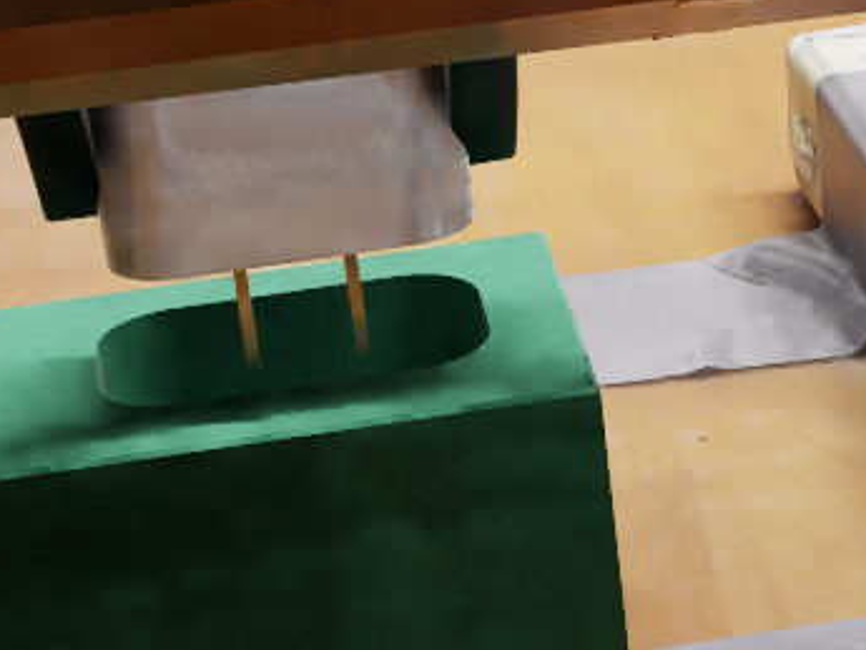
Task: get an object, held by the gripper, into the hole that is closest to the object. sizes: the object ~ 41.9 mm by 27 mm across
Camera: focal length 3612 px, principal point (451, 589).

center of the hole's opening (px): (291, 337)
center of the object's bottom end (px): (308, 358)
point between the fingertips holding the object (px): (275, 127)
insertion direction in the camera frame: [0.12, 0.90, 0.43]
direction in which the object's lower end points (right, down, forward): [0.12, 0.90, 0.41]
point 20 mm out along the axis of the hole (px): (267, 177)
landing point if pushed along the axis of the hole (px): (310, 366)
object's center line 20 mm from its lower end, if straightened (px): (285, 195)
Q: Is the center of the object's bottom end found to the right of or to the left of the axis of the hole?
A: right
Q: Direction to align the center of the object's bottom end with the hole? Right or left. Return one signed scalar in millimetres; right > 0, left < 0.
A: -2
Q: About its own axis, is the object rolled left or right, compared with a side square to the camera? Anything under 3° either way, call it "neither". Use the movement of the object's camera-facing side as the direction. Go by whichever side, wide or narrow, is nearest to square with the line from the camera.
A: neither
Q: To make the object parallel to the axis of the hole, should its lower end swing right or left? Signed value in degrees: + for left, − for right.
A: 0
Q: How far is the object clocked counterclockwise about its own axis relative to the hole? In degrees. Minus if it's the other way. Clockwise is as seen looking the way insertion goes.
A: 0
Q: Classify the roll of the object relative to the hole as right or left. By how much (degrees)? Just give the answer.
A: 0°
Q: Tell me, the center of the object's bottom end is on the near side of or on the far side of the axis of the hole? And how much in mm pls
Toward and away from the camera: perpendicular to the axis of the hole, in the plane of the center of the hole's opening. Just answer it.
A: near side, 10 mm
